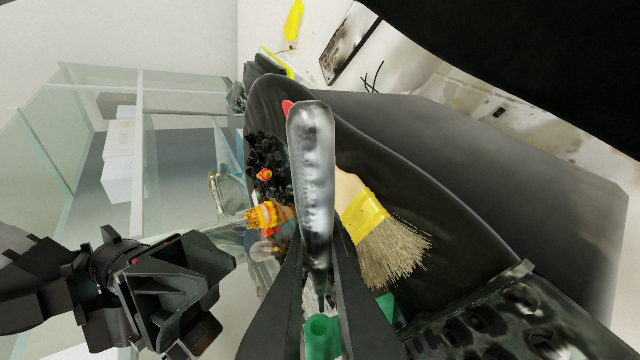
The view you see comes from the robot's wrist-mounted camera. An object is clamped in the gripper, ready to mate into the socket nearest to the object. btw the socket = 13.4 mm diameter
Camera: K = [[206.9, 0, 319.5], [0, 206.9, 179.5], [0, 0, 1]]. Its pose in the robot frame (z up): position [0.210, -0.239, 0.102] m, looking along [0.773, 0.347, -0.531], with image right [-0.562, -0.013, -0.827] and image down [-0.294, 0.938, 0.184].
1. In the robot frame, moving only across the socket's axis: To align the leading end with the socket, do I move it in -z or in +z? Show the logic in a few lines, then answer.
Move right ≈ -2.6 mm, along [-0.53, -0.04, -0.85]
Move away from the camera ≈ -10.5 mm, along [0.84, 0.06, -0.53]
z: -2.6 × -0.85 + -10.5 × -0.53 = 7.8 mm
Final answer: +z
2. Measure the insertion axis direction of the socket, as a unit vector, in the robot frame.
[-0.08, 1.00, 0.00]
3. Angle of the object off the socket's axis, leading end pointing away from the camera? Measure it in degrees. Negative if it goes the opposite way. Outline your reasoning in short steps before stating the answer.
Leading end at x=321, y=310
50 mm back along its center line: x=318, y=262
If it were straight, that would be at x=319, y=255
The difference has a component of 6.3 px toward the camera
At about 0.93 px/mm, that's 6.3 / 0.93 = 6.8 mm
Its tail end leans asin(6.8 / 50) = 8° that way, so its leading end points away from the camera
Final answer: +8
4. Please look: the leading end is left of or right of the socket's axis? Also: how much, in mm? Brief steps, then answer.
Leading end at x=321, y=310, socket at x=318, y=326
Gap along the axis ≈ 3.8 mm
Pushed straight in, it lands at x=321, y=313
Its miss has a component of 3.4 px right
Scale that way ≈ 1.31 px/mm
Offset = 3.4 / 1.31 = 2.6 mm
Final answer: Right, 2.6 mm
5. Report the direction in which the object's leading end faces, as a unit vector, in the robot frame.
[0.03, 1.00, -0.09]
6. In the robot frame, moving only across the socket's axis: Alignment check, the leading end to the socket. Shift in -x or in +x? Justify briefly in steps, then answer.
Move right ≈ -2.6 mm, along [-0.53, -0.04, -0.85]
Move away from the camera ≈ -10.5 mm, along [0.84, 0.06, -0.53]
x: -2.6 × -0.53 + -10.5 × 0.84 = -7.4 mm
Final answer: -x
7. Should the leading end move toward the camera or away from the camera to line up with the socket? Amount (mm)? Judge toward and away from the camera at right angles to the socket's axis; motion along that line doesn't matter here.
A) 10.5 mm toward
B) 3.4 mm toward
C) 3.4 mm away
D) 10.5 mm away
A
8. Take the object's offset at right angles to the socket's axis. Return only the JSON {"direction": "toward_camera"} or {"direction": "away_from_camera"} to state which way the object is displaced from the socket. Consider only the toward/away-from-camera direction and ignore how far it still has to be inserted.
{"direction": "away_from_camera"}
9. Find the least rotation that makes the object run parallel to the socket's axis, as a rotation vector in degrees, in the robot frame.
[5, 0, 6]
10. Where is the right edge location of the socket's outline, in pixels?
x=327, y=326
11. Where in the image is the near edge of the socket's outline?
x=319, y=336
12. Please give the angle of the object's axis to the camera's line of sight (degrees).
34°
